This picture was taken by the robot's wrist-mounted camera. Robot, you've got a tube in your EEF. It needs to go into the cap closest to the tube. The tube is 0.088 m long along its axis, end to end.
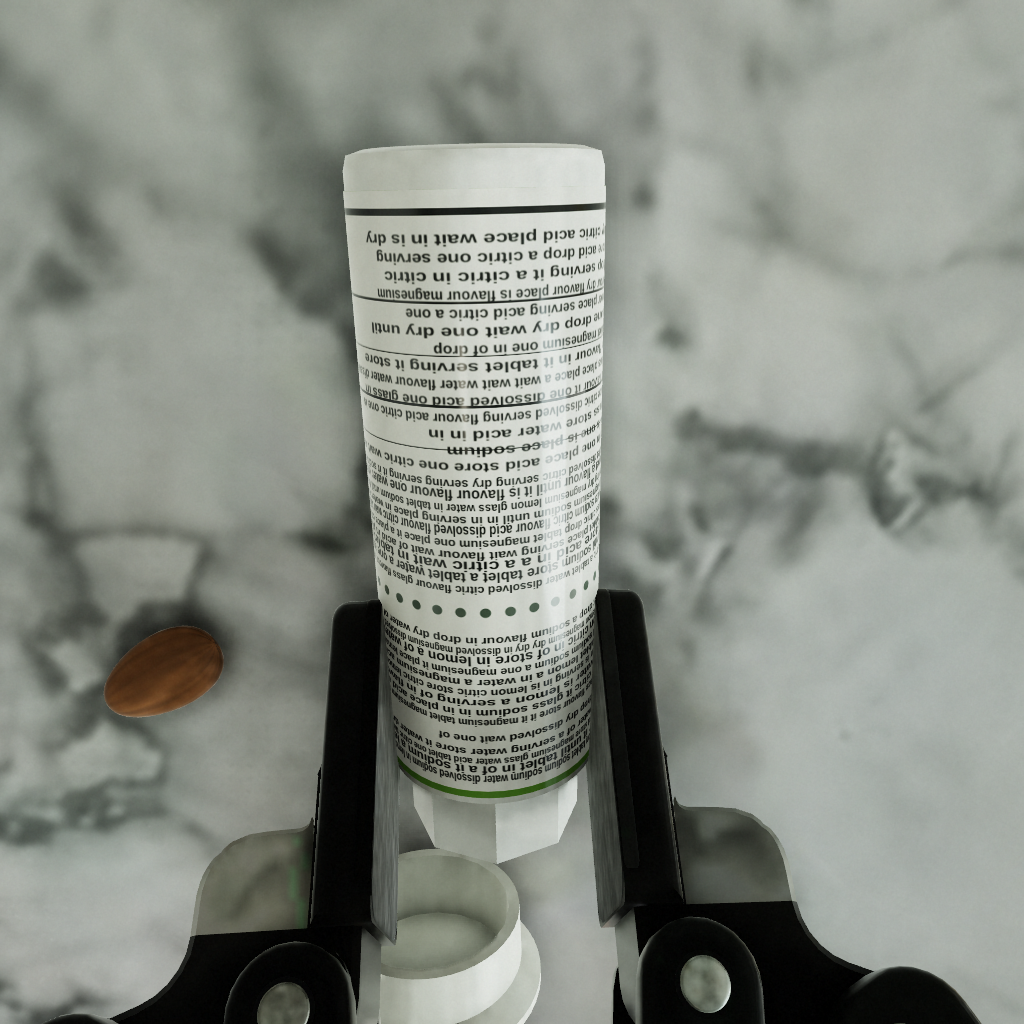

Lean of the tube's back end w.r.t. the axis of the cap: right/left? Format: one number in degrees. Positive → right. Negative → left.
-1
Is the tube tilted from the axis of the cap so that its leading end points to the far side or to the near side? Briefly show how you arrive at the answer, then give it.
If it were straight, the tube would be seen about 56° from end-on
It's seen about 50° from end-on
Its back end leans 56 - 50 = 6° to the near side, so its leading end points to the far side
So: far side
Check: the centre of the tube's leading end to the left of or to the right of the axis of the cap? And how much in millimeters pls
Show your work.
Leading end at [495, 803], cap at [427, 907]
Gap along the axis ≈ 20.0 mm
Pushed straight in, it lands at [498, 919]
Its miss has a component of 70.4 px right
Scale that way ≈ 6.5 px/mm
Offset = 70.4 / 6.5 = 10.8 mm
So: right, 10.8 mm
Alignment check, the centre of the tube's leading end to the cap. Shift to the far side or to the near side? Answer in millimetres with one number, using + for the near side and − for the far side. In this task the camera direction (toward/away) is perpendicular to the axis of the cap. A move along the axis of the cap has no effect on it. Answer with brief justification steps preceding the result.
Leading end at [495, 803], cap at [427, 907]
Gap along the axis ≈ 20.0 mm
Pushed straight in, it lands at [498, 919]
Its miss has a component of 17.5 px to the near side
Scale that way ≈ 4.6 px/mm
Offset = 17.5 / 4.6 = 3.8 mm
So: -3.8
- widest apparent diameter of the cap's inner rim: 162 px
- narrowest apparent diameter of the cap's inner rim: 113 px
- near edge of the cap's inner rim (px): [426, 969]
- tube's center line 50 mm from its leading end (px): [485, 481]
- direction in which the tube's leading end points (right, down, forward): [0.02, 0.93, 0.36]
